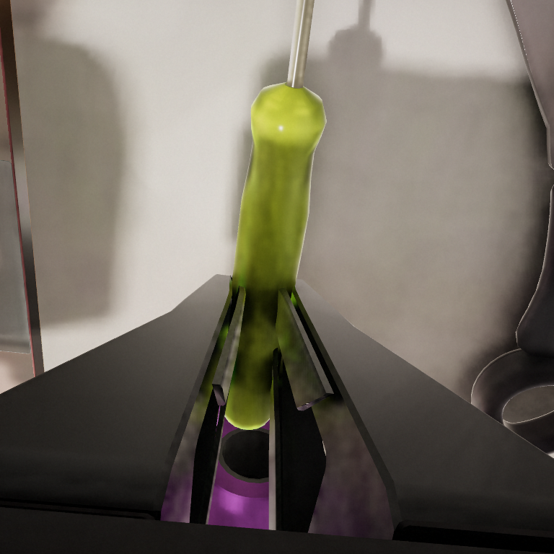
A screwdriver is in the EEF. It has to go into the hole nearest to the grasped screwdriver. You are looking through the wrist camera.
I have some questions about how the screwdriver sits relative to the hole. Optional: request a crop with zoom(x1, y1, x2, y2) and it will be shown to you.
zoom(40, 224, 370, 554)
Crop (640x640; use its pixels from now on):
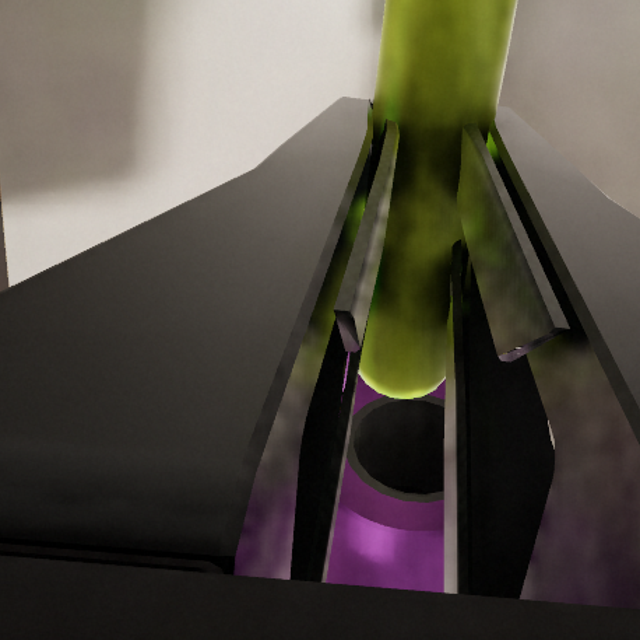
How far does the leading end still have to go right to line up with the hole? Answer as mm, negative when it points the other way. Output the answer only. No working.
+2.9
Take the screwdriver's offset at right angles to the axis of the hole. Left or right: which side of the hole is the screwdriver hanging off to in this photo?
left
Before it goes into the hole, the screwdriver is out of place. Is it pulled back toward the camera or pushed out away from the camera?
Pulled back
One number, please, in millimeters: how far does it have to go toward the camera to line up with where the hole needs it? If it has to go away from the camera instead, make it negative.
-7.0 mm
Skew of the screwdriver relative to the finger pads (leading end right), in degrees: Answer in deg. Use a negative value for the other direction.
+1
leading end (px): (401, 377)
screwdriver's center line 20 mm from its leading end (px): (417, 243)
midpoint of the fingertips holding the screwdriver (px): (425, 166)
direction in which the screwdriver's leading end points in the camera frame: [-0.12, 0.87, 0.48]
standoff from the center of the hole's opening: 18.1 mm
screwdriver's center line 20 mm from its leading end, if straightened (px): (418, 242)
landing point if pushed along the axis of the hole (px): (388, 483)
